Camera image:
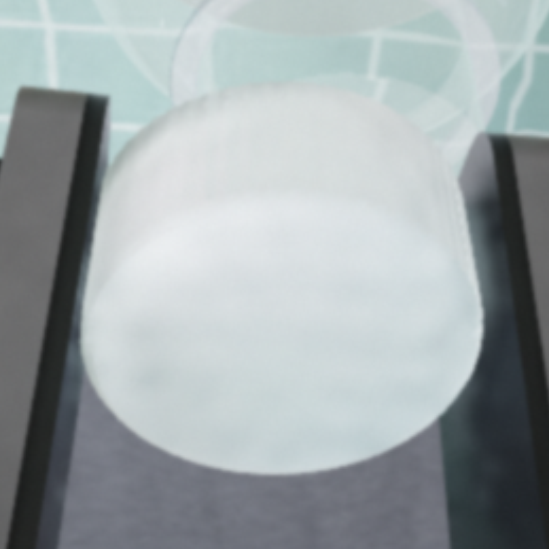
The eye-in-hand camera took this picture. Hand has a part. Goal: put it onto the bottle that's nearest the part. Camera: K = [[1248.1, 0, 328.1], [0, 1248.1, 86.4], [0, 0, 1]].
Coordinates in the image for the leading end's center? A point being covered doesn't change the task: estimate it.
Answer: [279, 228]
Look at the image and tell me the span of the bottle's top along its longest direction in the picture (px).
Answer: 304 px
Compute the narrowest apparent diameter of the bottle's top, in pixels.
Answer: 216 px
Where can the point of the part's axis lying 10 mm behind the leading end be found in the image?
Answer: [282, 317]
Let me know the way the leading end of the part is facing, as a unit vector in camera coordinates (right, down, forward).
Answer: [-0.05, -0.59, 0.81]
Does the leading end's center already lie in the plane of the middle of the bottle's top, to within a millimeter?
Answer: no
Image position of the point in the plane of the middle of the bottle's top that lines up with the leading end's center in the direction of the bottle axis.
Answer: [279, 184]
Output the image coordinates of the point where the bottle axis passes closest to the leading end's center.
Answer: [344, 233]
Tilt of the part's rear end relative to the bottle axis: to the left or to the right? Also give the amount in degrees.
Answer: right, 1°
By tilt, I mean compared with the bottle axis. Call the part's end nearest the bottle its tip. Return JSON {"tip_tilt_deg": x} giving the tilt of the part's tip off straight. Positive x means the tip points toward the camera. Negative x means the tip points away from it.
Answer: {"tip_tilt_deg": -4}
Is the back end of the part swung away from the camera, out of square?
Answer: No
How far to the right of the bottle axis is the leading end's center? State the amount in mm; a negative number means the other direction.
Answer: -5.3
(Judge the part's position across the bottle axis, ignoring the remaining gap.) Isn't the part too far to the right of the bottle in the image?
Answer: No
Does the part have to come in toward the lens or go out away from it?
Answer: out
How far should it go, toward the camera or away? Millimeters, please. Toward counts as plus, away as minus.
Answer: -0.9 mm
